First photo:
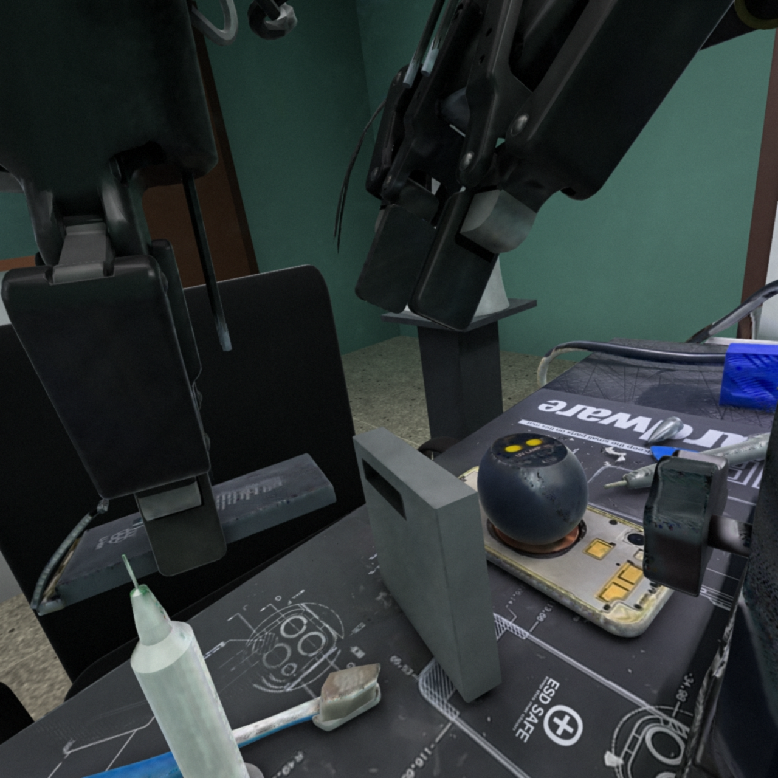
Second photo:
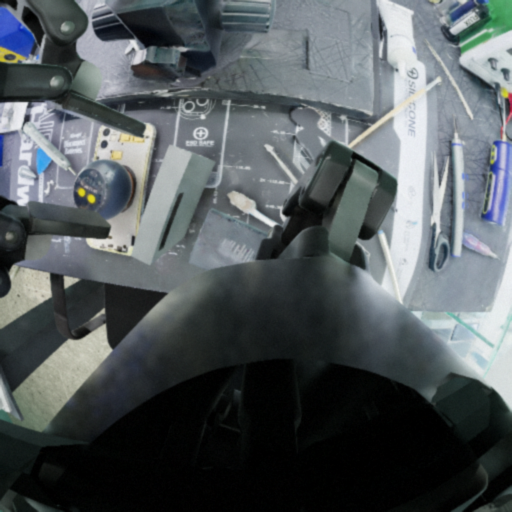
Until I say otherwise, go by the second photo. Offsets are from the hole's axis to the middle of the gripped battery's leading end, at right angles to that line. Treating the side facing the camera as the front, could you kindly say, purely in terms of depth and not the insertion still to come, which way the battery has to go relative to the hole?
Toward the back
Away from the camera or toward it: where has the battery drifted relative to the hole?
Toward it
